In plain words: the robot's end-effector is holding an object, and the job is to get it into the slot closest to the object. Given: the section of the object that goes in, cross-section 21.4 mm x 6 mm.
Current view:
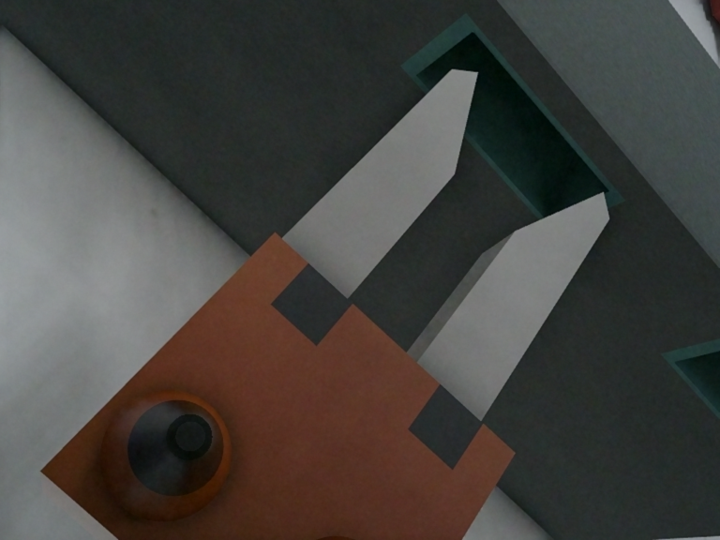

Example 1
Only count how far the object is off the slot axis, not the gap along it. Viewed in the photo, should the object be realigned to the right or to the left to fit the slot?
Left
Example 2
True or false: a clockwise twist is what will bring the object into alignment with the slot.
True
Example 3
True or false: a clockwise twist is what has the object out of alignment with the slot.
False
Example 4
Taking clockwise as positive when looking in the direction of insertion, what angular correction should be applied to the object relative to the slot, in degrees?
11°
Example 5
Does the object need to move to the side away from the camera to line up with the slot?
Yes
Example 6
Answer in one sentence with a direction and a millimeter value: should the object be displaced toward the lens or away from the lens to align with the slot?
It should be displaced 8.1 mm away from the lens.
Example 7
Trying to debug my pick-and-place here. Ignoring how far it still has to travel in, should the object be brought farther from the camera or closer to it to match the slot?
Farther
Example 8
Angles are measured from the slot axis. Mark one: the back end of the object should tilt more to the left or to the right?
right
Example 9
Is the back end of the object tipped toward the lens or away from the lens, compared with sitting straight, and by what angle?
Away from the lens, 8°
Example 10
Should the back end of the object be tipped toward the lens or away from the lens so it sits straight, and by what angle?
Toward the lens, 8°
